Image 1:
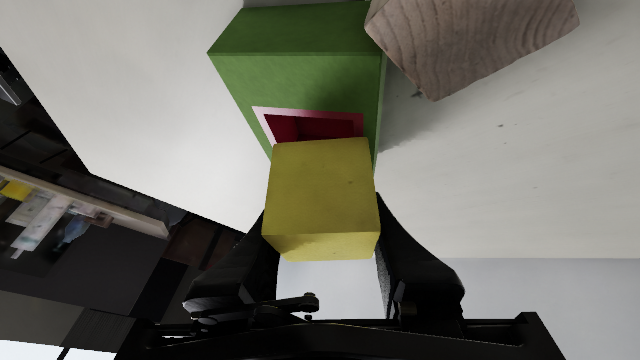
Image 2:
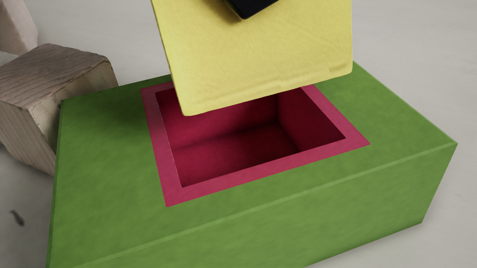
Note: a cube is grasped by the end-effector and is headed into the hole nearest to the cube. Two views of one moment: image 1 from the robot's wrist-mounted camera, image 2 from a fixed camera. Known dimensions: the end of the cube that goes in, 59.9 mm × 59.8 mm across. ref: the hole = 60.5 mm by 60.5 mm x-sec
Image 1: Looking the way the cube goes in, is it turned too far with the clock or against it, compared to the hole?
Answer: With it
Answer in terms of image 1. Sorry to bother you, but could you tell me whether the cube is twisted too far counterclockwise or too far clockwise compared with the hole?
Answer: Clockwise
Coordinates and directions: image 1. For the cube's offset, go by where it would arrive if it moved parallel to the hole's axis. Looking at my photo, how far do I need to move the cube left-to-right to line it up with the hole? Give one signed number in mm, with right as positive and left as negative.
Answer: -11 mm
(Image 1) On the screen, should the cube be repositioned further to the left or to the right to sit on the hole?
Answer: It should be repositioned further to the left.
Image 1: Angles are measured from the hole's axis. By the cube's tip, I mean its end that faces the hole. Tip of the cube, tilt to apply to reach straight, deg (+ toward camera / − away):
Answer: 6°
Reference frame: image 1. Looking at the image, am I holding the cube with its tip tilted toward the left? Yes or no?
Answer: Yes
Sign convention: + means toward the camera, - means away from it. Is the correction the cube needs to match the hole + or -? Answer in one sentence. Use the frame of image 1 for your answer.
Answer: The correction is +.
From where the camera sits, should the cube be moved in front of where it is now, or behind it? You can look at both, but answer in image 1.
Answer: in front
